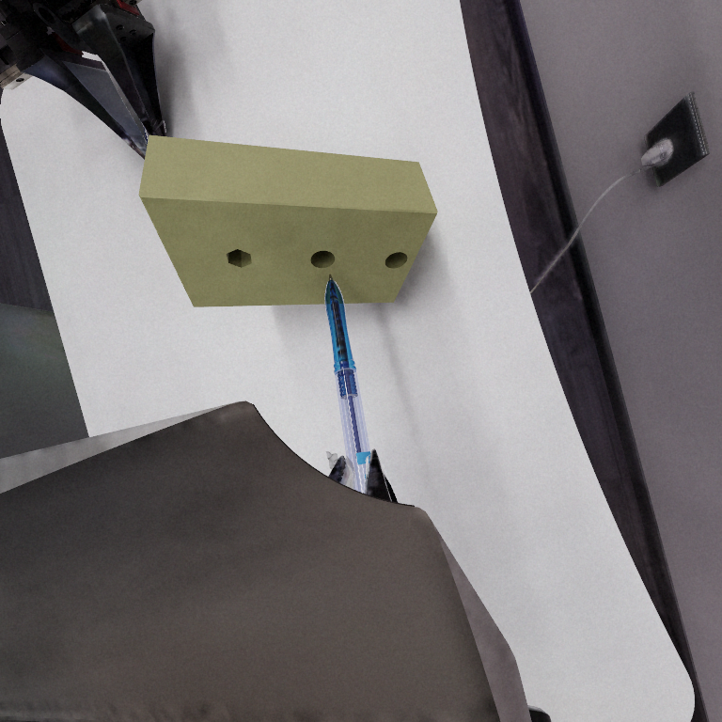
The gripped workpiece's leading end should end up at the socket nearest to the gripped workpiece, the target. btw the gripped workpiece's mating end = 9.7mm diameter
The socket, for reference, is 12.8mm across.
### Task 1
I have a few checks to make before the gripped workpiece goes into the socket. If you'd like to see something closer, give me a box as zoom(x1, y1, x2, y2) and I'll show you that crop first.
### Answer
zoom(260, 220, 360, 320)
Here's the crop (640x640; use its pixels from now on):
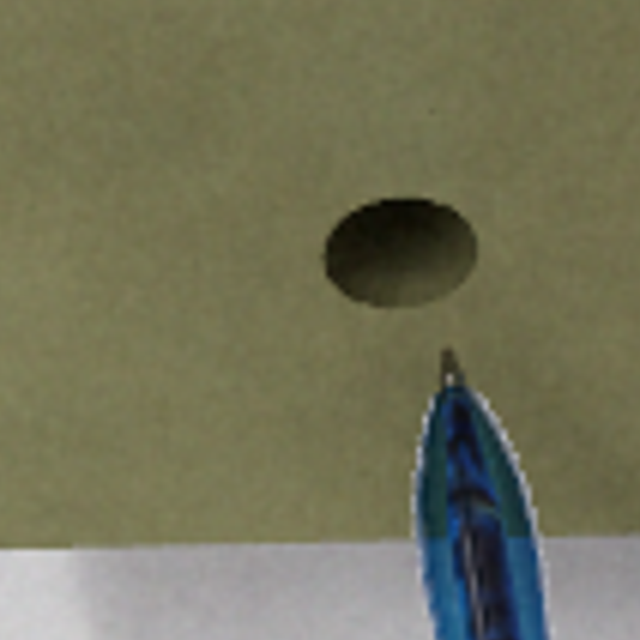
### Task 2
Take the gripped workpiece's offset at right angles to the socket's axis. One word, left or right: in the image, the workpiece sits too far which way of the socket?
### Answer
right
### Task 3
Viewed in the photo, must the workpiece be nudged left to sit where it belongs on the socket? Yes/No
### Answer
Yes
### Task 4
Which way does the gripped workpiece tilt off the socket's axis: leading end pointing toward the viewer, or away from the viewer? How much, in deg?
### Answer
1 degree toward
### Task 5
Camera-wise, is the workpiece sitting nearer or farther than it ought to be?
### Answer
farther
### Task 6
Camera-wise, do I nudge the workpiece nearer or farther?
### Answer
nearer
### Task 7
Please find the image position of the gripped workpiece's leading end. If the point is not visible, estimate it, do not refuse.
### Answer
(447,347)
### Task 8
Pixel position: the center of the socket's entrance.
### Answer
(401,255)
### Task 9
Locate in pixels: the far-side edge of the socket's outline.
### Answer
(410,308)
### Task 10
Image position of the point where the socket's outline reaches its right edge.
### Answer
(478,244)
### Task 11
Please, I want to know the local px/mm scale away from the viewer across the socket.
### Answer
8.7
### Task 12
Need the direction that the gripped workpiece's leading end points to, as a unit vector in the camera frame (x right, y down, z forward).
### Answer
[-0.17, -0.91, 0.38]
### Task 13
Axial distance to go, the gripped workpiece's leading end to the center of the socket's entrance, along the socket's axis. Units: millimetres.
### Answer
7 mm
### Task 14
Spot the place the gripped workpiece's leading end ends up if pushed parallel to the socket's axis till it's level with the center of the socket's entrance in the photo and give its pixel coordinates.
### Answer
(435,278)
